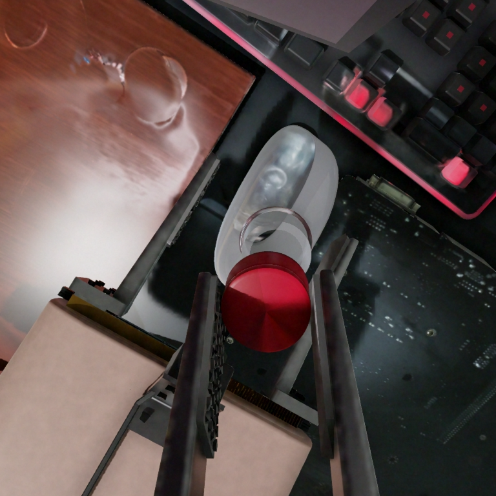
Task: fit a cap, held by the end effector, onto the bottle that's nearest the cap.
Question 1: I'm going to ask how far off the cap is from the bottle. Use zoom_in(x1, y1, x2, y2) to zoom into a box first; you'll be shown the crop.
zoom_in(190, 190, 410, 410)
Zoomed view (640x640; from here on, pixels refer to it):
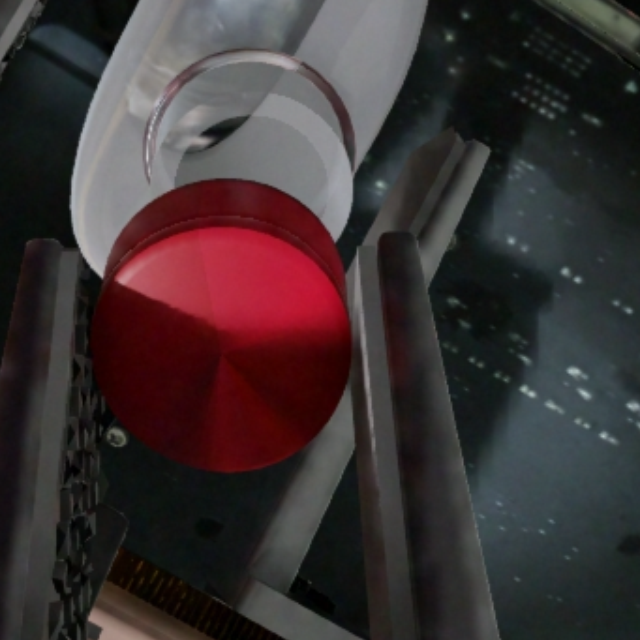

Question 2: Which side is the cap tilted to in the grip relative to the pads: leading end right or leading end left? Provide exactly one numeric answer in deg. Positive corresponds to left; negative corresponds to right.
-1

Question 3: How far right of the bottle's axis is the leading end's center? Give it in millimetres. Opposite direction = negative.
-3

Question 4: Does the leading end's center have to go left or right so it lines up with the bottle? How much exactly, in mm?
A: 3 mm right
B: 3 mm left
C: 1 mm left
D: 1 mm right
A

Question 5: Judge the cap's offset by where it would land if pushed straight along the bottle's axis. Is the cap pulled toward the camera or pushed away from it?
pushed

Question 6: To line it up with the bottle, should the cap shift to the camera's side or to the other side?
the camera's side

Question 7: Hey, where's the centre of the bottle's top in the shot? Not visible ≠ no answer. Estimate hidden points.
(251, 190)

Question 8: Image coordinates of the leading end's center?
(225, 296)

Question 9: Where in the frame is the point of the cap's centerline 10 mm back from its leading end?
(223, 327)

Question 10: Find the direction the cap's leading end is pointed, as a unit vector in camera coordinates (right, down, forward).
[0.06, -0.27, 0.96]

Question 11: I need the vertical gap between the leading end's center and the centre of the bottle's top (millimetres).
3

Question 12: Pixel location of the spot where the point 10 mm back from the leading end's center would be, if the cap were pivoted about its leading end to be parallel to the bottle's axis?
(225, 327)

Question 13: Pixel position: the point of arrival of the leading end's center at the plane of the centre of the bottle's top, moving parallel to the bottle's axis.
(225, 286)
